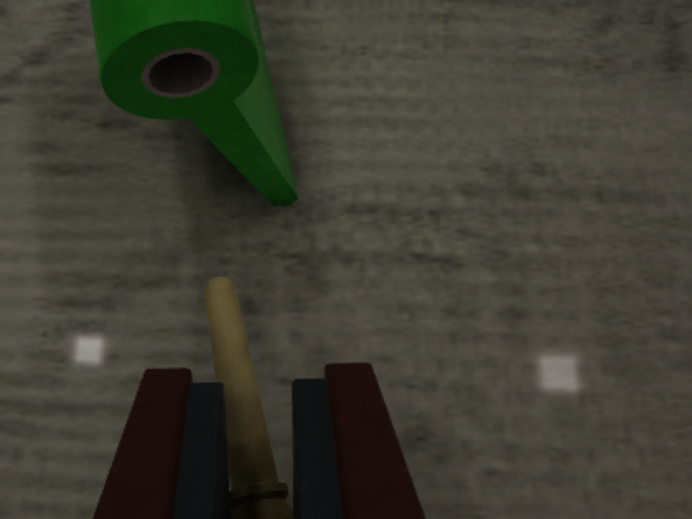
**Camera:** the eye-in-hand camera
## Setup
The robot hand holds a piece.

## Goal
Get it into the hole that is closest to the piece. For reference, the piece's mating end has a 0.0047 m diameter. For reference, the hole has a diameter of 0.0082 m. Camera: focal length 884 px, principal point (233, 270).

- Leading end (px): (218, 281)
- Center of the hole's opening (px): (180, 74)
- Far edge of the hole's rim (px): (184, 92)
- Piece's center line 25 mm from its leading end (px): (259, 511)
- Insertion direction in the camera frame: [-0.17, -0.90, 0.40]
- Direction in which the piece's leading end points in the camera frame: [-0.17, -0.90, 0.40]
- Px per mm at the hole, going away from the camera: 4.8
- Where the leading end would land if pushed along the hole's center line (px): (179, 61)
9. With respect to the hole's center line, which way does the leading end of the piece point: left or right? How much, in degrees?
0°
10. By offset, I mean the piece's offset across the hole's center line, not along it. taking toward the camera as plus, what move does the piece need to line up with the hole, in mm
-2.5 mm
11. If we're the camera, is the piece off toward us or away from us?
toward us
